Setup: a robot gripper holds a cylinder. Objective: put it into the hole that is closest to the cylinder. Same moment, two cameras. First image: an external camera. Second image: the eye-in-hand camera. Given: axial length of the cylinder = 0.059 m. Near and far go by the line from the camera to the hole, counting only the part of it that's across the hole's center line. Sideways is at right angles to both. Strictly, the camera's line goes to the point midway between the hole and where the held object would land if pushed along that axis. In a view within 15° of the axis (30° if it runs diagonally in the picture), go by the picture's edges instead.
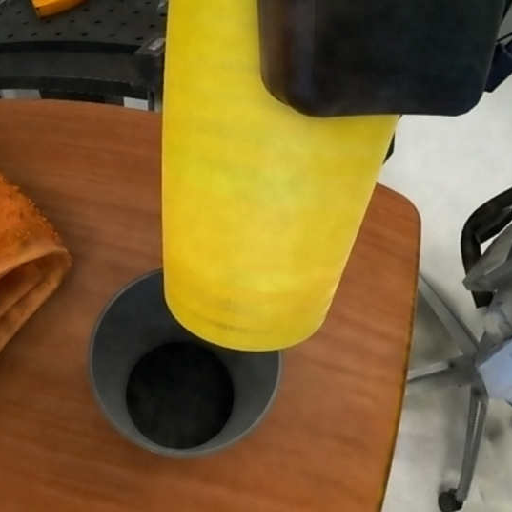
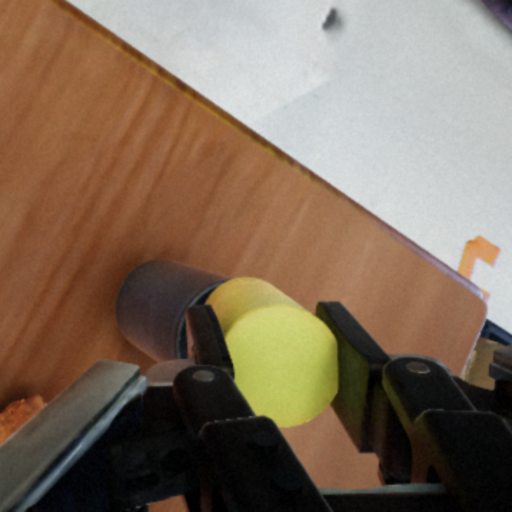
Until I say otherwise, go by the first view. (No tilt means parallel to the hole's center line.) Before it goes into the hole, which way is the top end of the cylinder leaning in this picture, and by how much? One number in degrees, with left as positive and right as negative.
10°
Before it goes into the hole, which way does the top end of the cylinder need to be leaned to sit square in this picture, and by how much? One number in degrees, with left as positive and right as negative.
-10°
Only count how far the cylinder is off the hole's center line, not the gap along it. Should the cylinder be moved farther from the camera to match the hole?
No
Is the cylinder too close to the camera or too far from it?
Too far
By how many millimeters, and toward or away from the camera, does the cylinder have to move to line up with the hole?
11 mm toward the camera.
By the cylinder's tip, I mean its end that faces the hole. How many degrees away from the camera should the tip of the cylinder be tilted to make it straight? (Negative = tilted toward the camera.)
24°
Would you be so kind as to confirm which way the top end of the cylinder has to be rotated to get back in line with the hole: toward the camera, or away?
Toward
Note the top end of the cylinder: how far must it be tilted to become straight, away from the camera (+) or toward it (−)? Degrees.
-24°
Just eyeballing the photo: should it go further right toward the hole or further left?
It should go further left.
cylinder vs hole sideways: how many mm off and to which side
7 mm, right
